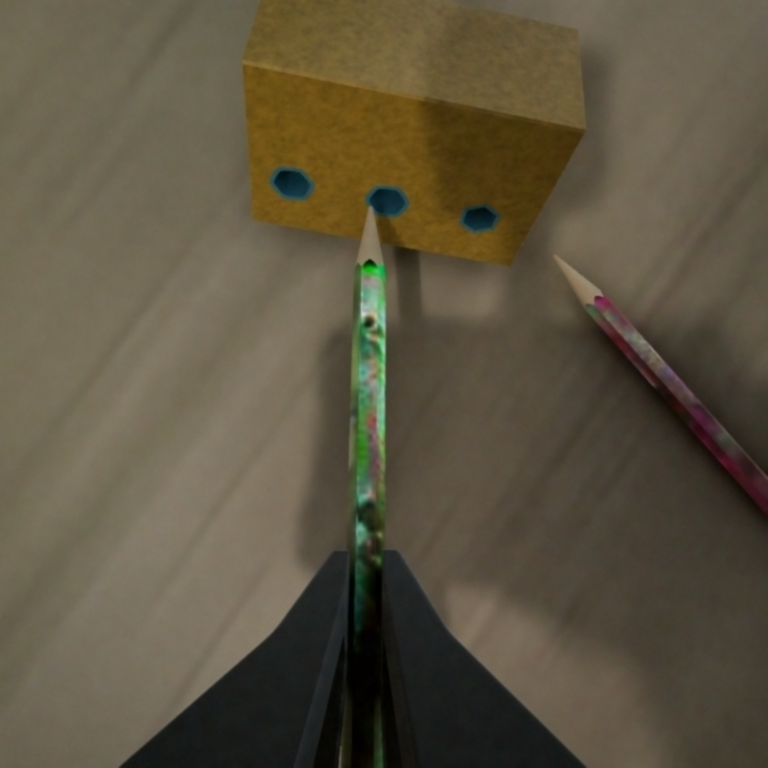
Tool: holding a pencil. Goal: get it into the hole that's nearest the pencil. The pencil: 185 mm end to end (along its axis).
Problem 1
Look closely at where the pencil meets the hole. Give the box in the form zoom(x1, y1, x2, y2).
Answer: zoom(250, 100, 470, 320)
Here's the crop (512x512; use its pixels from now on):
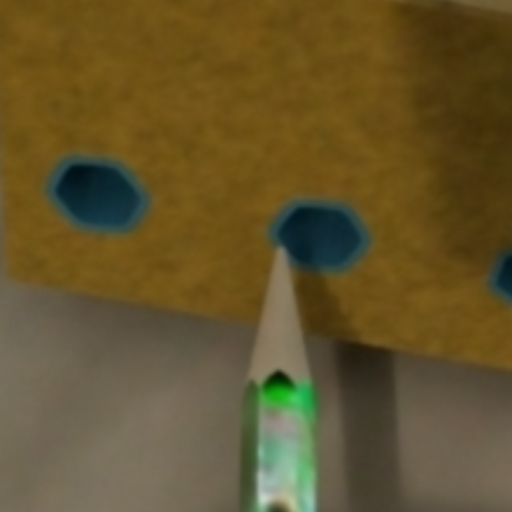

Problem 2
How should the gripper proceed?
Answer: Swing the pencil's rear end 6 deg to the left and 3 deg toward the viewer, pivoting on its leading end. Move the pencil 4.0 mm to the right and 3.9 mm away from the viewer. Then guide it straight in.

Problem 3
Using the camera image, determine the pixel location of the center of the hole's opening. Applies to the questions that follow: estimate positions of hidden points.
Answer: (319, 237)

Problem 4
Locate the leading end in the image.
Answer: (281, 250)

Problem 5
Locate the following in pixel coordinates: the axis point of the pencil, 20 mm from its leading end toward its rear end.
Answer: (278, 406)

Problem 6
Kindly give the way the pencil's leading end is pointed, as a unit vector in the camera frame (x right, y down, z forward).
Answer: [0.00, -0.92, 0.39]

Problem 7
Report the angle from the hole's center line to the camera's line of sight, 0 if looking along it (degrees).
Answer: 46

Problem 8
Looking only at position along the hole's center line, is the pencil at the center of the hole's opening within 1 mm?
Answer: no

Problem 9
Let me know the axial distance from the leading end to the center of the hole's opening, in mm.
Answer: 6.4

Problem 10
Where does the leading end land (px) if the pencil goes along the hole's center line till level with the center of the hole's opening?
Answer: (287, 206)
